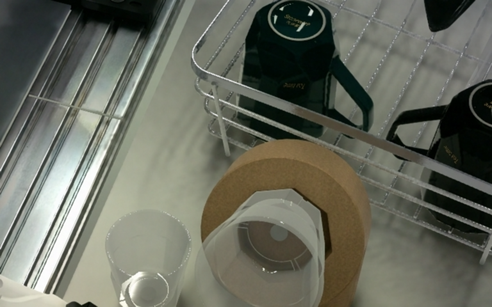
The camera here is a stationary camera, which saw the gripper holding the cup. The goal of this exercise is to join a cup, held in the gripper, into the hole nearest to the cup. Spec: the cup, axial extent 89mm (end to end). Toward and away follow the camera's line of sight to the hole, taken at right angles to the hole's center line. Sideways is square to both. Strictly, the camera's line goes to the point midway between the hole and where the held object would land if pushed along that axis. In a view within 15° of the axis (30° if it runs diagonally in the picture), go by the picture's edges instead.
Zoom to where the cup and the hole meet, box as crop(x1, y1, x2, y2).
crop(140, 107, 340, 307)
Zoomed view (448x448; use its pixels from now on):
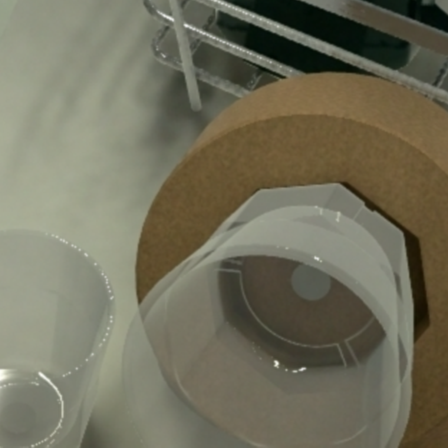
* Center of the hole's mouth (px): [316, 289]
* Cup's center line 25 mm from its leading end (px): [300, 305]
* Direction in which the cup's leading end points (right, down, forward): [0.18, -0.29, 0.94]
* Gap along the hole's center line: 0.002 m
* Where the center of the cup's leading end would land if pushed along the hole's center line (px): [314, 274]
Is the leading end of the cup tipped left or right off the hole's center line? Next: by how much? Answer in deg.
1 deg left
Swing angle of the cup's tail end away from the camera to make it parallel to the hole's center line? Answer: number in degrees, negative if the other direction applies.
-1
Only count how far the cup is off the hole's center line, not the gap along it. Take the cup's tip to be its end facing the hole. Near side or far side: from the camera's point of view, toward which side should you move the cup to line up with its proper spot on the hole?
Far side
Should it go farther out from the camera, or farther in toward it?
Farther out from the camera, 4 mm.
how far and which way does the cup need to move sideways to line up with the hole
3 mm right
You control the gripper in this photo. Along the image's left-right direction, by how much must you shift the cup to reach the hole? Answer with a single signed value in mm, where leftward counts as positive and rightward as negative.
-3 mm
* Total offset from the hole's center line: 0.005 m
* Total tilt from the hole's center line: 2 deg
